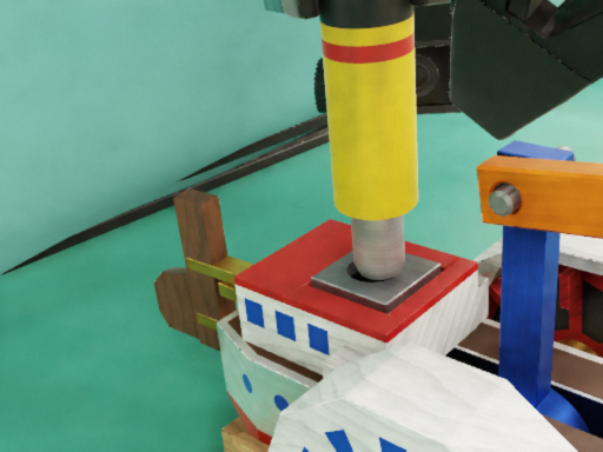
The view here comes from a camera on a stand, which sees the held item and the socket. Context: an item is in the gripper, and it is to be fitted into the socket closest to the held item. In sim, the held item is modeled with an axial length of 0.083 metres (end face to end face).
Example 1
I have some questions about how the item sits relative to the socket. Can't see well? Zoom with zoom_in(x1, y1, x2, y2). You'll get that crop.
zoom_in(220, 50, 510, 340)
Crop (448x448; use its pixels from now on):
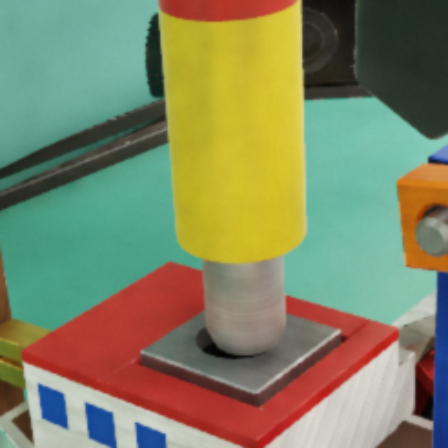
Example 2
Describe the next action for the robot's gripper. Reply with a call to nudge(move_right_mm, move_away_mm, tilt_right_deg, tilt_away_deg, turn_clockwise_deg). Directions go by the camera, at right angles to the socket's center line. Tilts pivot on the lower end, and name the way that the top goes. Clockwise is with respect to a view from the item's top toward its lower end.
nudge(-1.8, 2.4, 0, 3, 0)
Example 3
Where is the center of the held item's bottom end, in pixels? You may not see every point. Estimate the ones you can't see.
[246, 338]
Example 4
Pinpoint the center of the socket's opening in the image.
[236, 338]
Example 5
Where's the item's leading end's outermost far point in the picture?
[245, 319]
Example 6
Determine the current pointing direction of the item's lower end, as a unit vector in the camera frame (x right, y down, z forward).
[0.09, 0.87, 0.48]
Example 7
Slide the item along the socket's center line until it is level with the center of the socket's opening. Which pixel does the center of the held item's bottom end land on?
[247, 344]
